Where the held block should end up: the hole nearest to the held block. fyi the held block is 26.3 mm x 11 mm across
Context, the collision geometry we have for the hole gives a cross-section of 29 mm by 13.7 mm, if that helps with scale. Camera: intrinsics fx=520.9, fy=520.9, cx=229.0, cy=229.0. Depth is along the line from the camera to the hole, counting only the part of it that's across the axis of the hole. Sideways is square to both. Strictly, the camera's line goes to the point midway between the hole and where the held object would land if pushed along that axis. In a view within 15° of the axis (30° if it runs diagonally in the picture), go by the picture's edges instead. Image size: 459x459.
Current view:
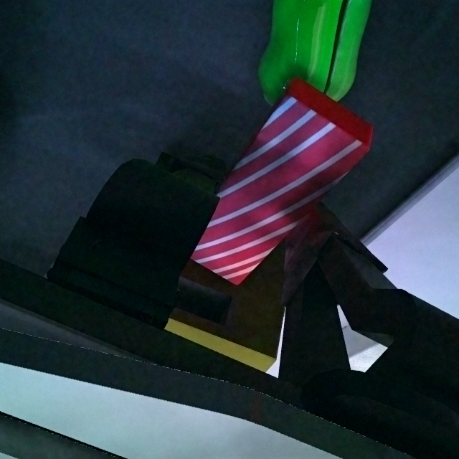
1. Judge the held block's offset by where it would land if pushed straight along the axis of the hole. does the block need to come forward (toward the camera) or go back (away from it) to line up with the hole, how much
forward, 9.8 mm

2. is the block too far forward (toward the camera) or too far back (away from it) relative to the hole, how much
too far back, 9.8 mm

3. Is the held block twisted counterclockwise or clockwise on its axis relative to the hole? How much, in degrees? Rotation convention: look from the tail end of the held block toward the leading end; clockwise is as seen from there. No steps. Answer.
Clockwise, 5°

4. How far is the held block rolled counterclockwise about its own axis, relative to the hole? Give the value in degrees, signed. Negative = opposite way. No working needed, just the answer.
-5

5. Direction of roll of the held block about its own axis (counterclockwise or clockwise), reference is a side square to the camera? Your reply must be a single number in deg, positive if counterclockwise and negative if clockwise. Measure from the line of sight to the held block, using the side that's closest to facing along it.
12

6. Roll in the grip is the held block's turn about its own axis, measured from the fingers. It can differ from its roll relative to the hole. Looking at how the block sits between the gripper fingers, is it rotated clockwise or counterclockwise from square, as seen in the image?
Clockwise

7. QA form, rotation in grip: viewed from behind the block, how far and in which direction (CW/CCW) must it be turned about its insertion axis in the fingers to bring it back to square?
6° CCW

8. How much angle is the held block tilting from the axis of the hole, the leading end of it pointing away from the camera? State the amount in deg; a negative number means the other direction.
1

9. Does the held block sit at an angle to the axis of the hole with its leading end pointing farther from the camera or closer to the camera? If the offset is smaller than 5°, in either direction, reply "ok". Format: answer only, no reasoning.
ok
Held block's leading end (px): [211, 257]
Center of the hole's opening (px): [192, 297]

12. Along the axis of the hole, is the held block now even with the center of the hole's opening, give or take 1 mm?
No
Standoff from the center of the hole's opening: 13.3 mm
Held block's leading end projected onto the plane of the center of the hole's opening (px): [200, 277]
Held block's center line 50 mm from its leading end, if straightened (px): [261, 161]
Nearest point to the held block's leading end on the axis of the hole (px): [203, 277]
